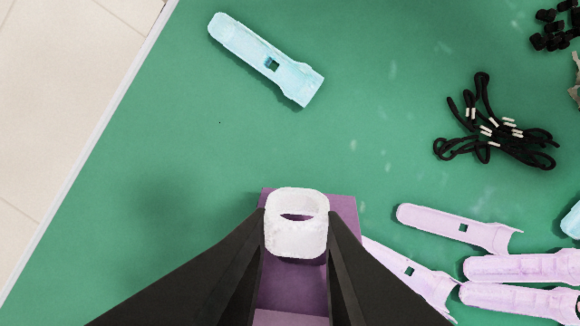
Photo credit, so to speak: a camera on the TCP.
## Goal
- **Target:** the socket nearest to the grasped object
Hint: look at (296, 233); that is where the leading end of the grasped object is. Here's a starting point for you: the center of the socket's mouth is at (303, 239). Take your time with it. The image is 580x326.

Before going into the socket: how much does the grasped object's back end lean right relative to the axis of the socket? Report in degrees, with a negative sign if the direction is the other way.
-2
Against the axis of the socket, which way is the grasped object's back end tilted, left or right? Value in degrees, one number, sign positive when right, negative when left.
-2
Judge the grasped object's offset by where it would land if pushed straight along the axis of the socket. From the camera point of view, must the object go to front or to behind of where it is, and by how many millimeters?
To behind, 9.7 mm
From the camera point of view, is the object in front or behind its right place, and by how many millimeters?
In front, 9.7 mm
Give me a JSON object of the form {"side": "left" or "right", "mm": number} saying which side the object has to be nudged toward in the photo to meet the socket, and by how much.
{"side": "right", "mm": 3.5}
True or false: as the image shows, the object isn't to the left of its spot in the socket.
False
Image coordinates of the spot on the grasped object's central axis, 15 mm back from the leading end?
(297, 206)
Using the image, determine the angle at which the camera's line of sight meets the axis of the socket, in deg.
43 degrees
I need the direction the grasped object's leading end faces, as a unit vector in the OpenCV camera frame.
[-0.02, 0.85, 0.52]
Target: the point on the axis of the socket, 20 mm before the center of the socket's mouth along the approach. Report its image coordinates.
(306, 209)
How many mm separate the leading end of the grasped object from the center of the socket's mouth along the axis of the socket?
14.2 mm
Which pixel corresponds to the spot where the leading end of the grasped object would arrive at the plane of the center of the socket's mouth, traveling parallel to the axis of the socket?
(294, 255)
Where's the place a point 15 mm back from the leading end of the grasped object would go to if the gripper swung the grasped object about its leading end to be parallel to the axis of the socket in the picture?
(298, 206)
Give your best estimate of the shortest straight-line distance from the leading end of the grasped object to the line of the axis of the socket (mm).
10.3 mm
